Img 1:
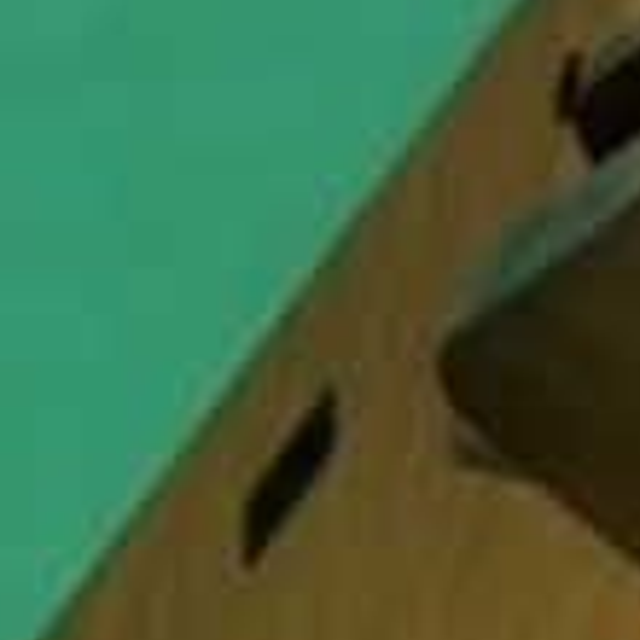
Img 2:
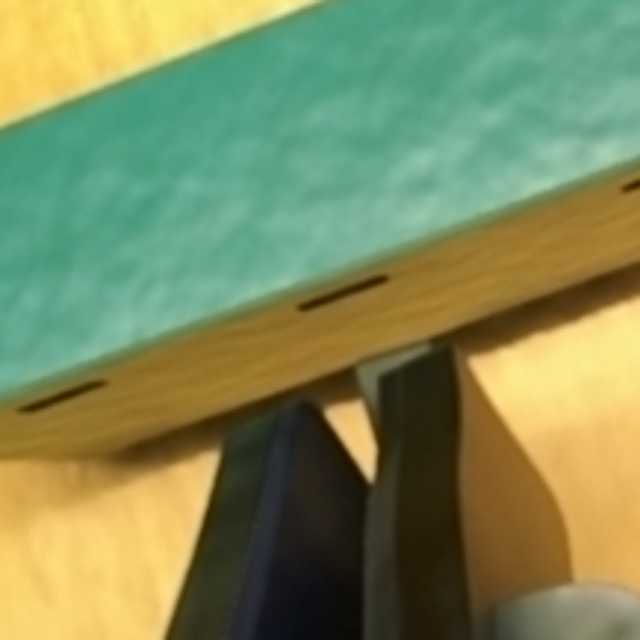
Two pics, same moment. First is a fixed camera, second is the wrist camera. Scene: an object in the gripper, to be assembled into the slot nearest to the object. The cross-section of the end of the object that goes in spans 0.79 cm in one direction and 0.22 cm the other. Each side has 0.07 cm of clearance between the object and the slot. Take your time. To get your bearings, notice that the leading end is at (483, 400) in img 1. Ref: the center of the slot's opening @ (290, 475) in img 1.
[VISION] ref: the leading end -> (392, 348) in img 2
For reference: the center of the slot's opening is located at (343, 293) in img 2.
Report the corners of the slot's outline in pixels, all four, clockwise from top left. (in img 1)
(334, 373), (339, 446), (245, 578), (239, 505)
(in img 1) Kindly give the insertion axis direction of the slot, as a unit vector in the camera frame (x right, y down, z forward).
[-0.91, -0.21, 0.35]
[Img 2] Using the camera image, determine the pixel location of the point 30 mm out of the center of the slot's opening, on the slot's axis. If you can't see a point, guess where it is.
(438, 622)
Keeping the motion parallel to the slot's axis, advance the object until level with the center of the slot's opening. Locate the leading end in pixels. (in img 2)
(370, 275)
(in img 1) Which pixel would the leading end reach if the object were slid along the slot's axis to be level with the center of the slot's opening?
(323, 365)
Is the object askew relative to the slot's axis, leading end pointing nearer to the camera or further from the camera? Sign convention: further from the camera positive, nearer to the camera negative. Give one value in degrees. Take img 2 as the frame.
1
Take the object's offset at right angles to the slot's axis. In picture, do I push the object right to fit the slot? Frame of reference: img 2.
No
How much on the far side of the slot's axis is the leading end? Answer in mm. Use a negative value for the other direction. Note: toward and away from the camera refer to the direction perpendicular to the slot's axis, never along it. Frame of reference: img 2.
-4
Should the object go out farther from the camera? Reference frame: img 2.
Yes
